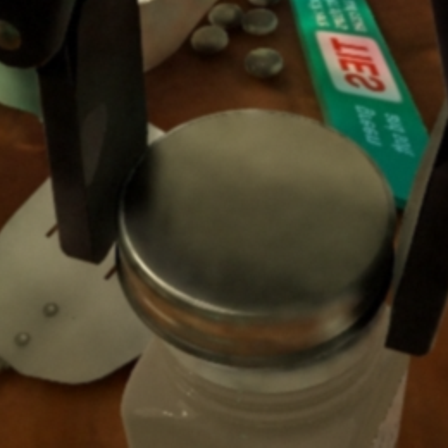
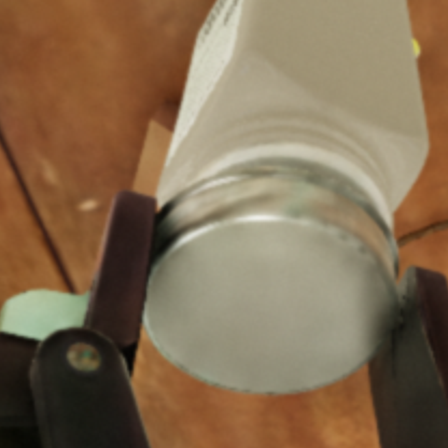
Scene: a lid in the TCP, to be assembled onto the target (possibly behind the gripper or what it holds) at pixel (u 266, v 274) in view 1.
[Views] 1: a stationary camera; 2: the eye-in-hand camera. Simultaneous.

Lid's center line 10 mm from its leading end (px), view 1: (254, 206)
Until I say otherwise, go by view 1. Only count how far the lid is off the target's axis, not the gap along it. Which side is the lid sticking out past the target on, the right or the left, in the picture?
left
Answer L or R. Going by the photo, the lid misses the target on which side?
L
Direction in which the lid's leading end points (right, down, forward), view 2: [0.03, -0.62, 0.79]
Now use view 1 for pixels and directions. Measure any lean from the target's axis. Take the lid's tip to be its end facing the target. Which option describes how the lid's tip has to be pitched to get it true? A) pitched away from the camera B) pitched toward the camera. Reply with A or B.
B
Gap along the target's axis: 6 mm
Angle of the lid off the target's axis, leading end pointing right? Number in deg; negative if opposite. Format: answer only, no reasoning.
-3
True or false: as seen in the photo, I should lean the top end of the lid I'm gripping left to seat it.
True
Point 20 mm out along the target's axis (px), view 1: (263, 182)
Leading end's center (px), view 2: (268, 266)
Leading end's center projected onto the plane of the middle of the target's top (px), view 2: (270, 246)
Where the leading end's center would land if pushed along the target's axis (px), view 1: (254, 272)
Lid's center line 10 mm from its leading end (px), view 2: (267, 307)
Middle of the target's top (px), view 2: (281, 249)
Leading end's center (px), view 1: (253, 247)
